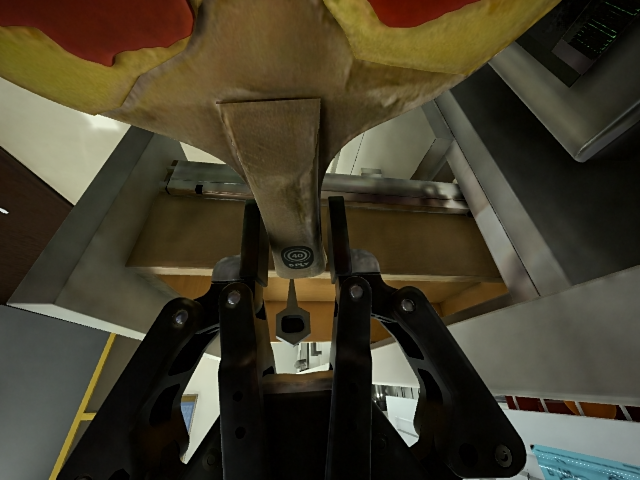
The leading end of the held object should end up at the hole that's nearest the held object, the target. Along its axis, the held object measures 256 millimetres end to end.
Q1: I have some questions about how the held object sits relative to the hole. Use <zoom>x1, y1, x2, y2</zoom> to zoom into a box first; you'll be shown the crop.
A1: <zoom>120, 100, 490, 470</zoom>
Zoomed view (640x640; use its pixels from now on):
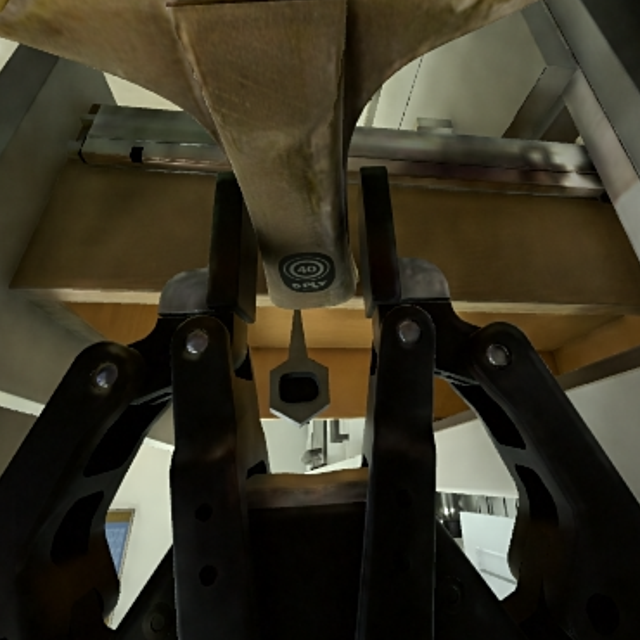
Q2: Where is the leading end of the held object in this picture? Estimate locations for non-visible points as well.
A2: (313, 280)
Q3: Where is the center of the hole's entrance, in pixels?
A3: (299, 386)
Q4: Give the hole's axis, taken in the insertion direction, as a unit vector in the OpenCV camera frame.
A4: [-0.11, 0.52, 0.85]
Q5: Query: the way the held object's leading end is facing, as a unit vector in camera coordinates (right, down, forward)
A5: [-0.01, 0.52, 0.86]
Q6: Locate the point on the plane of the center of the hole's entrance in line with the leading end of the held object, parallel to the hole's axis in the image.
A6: (304, 388)
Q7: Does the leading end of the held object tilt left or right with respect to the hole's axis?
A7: right
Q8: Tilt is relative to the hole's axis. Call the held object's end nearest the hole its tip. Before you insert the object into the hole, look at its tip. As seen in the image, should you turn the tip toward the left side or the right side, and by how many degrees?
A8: The left side, 6 degrees
